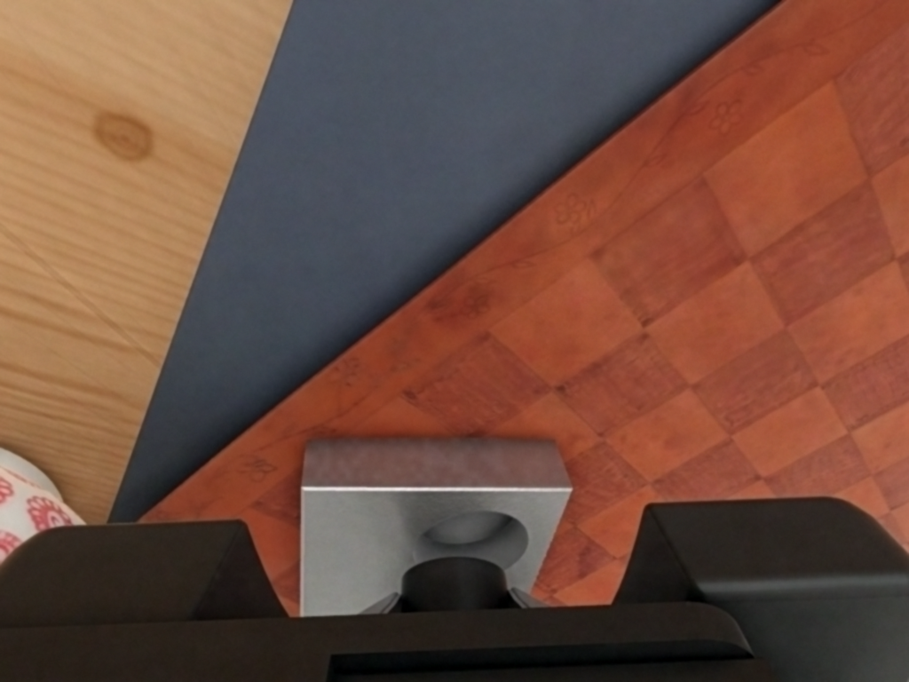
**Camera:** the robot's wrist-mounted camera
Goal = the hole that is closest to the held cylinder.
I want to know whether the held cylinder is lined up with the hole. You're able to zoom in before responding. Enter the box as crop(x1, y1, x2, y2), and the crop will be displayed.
crop(310, 372, 620, 682)
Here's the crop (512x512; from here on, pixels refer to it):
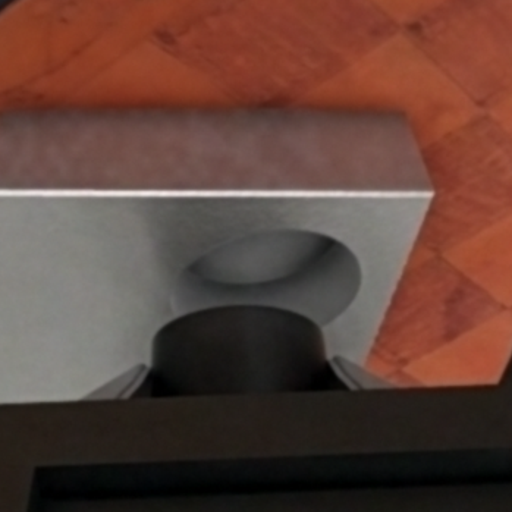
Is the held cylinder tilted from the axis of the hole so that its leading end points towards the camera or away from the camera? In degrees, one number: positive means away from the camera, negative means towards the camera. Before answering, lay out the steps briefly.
If it were straight, the held cylinder would be seen about 59° from end-on
It's seen about 67° from end-on
Its tail end leans 67 - 59 = 8° away from the camera, so its leading end points towards the camera
Answer: -8
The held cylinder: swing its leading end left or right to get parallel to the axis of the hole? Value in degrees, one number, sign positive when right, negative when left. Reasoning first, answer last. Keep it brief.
Leading end at [237, 342]
10 mm back along its center line: [240, 405]
If it were straight, that would be at [245, 400]
The difference has a component of 6.3 px left
At about 6.36 px/mm, that's 6.3 / 6.36 = 1.0 mm
Its tail end leans asin(1.0 / 10) = 6° that way, so its leading end points right
Answer: -6
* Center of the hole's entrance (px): [267, 290]
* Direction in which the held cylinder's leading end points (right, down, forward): [-0.04, -0.70, 0.71]
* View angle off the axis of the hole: 56 degrees
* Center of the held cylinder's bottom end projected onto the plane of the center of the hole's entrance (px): [231, 296]
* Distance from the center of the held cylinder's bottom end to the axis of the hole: 6.2 mm
